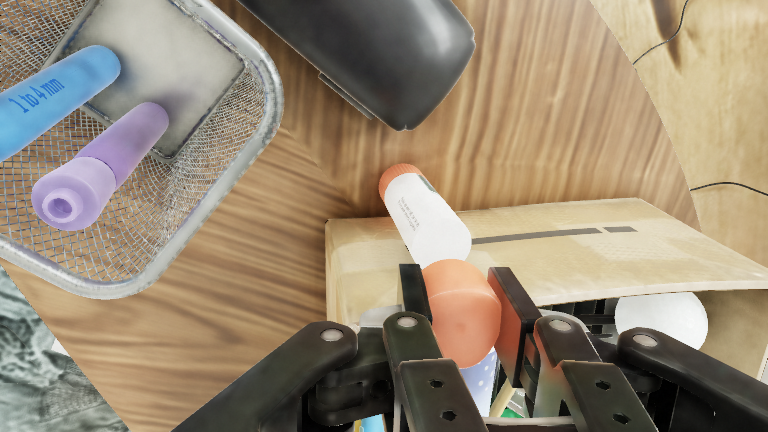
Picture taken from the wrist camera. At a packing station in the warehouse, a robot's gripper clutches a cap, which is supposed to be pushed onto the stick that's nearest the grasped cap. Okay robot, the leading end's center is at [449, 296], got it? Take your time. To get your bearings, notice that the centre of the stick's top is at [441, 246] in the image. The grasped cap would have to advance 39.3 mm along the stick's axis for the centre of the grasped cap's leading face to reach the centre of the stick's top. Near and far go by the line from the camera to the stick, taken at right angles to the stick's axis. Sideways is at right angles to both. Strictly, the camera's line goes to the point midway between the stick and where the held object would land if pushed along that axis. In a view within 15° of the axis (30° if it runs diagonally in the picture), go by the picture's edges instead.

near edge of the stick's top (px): [427, 222]
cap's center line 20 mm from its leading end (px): [458, 321]
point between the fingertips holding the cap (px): [451, 292]
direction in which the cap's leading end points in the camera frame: [-0.01, -0.23, 0.97]
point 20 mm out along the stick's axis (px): [456, 268]
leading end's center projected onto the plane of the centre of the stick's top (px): [421, 247]
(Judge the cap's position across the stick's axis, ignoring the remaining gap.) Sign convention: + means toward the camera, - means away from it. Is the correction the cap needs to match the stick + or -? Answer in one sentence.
The correction is -.
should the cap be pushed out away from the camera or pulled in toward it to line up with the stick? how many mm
pushed out away from the camera, 4.8 mm
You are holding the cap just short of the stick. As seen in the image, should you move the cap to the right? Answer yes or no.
Yes
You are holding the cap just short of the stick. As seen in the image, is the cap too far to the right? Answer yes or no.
No
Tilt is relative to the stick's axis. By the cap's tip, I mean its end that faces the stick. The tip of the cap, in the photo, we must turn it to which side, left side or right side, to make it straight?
left
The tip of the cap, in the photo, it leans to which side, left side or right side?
right
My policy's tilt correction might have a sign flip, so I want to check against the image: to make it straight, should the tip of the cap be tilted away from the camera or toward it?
The tip should be tilted toward the camera.
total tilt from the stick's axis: 14°
